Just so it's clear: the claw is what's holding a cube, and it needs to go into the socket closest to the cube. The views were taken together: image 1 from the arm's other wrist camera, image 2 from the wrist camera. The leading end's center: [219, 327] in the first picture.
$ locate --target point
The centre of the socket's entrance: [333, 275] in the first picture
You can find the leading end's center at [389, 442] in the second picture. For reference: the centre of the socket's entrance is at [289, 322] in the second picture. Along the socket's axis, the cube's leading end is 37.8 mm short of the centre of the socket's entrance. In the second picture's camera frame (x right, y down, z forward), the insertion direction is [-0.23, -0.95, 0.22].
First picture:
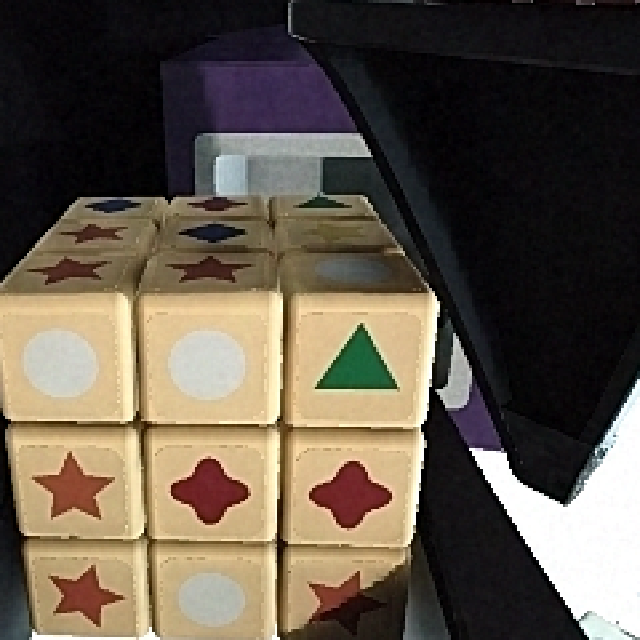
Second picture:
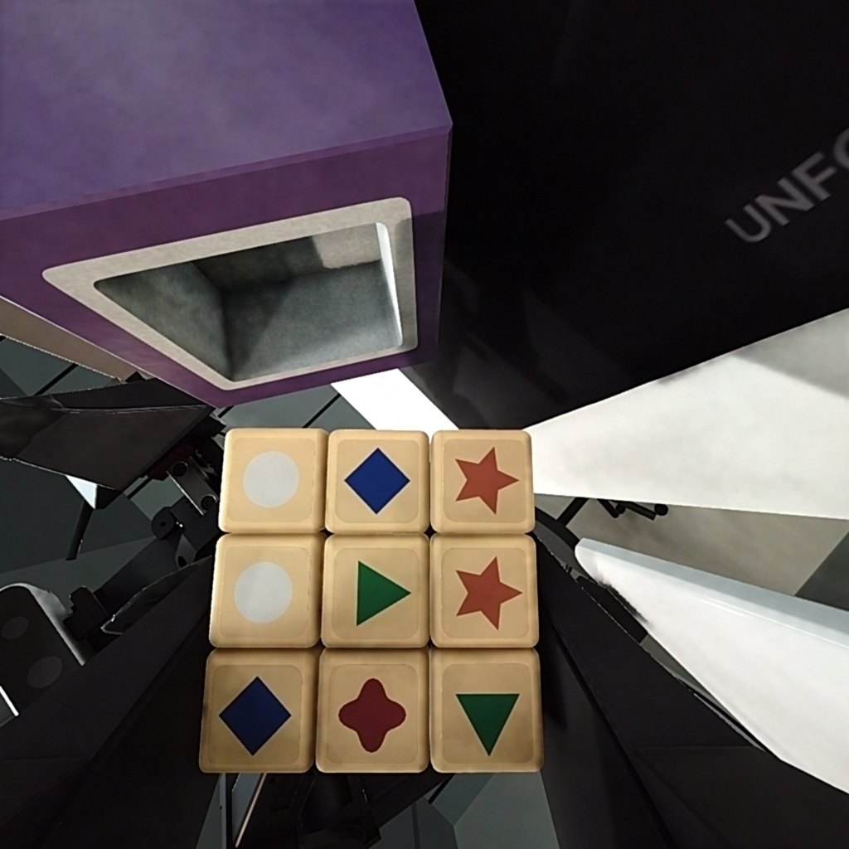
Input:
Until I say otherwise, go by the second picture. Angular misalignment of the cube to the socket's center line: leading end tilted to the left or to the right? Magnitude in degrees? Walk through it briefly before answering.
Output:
Leading end at [389, 442]
50 mm back along its center line: [387, 653]
If it were straight, that would be at [436, 652]
The difference has a component of 47.3 px to the left
At about 4.37 px/mm, that's 47.3 / 4.37 = 10.8 mm
Its tail end leans asin(10.8 / 50) = 12° that way, so its leading end points to the right
So: 12° right

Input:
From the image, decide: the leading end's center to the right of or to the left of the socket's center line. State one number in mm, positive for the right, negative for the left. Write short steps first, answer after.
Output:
Leading end at [389, 442], socket at [289, 322]
Gap along the axis ≈ 37.8 mm
Pushed straight in, it lands at [361, 312]
Its miss has a component of 72.5 px to the right
Scale that way ≈ 3.73 px/mm
Offset = 72.5 / 3.73 = 19.4 mm
So: +19.4

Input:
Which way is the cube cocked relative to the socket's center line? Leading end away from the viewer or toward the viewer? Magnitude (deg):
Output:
6° toward
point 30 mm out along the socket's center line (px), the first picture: [316, 329]
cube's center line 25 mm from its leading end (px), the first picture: [215, 382]
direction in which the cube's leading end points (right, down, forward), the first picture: [0.09, -0.38, 0.92]
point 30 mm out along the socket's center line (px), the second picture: [307, 428]
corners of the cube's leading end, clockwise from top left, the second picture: [223, 425], [532, 425], [482, 452], [308, 452]
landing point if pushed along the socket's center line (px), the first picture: [256, 261]
